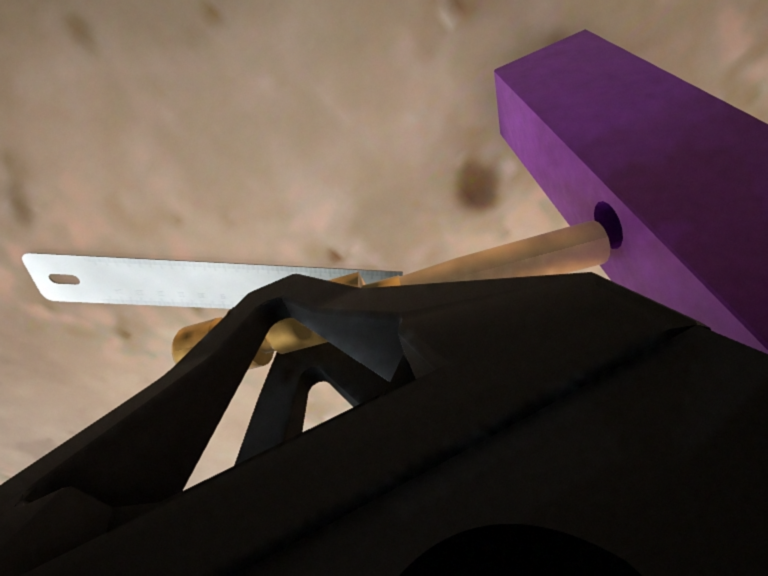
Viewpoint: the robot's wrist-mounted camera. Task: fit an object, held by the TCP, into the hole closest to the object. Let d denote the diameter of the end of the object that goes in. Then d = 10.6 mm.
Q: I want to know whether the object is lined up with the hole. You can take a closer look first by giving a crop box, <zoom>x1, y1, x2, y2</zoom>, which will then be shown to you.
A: <zoom>390, 140, 630, 380</zoom>
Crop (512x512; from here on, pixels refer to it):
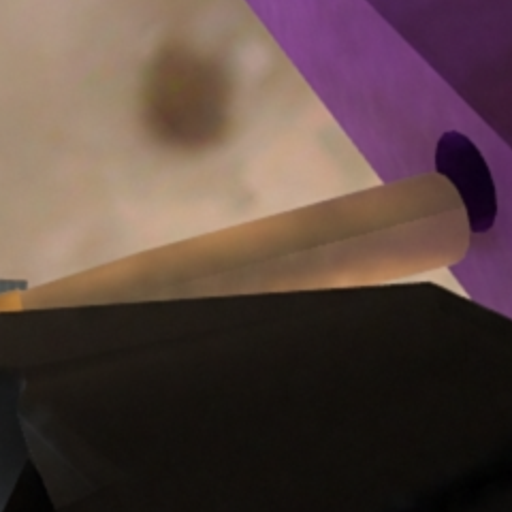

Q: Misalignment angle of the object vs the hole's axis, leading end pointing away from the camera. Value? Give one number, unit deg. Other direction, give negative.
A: 5.0
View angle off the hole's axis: 66.4°
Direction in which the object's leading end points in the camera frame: [0.96, -0.26, -0.10]
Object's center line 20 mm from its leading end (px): (261, 266)
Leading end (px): (440, 218)
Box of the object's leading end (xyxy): [413, 171, 469, 264]
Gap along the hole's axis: 3.4 mm
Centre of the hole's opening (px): (464, 182)
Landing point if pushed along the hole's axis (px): (472, 207)
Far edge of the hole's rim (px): (441, 191)

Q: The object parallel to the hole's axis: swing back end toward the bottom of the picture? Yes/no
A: Yes

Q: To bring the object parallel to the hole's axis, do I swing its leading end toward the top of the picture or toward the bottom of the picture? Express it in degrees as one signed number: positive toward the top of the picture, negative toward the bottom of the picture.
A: 3.4
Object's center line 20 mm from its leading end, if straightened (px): (261, 276)
